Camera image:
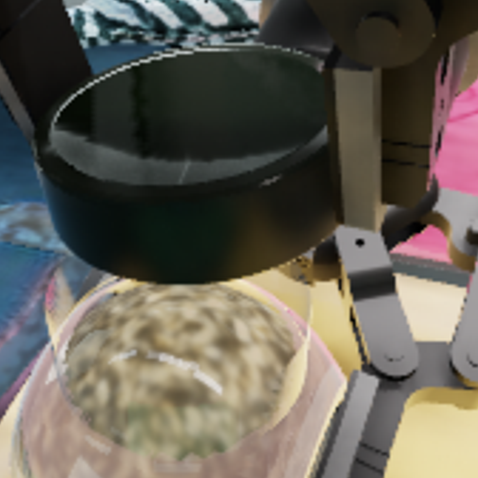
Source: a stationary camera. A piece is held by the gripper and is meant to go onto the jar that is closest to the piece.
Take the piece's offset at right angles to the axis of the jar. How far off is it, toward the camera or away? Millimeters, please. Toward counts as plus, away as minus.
-8.2 mm
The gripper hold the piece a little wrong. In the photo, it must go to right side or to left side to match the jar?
Left side
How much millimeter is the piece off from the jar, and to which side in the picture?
5.7 mm to the right
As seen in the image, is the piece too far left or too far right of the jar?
Too far right
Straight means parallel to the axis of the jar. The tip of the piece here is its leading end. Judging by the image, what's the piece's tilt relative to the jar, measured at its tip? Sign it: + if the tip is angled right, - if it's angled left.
6°
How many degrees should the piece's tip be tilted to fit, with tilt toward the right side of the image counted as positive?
-6°
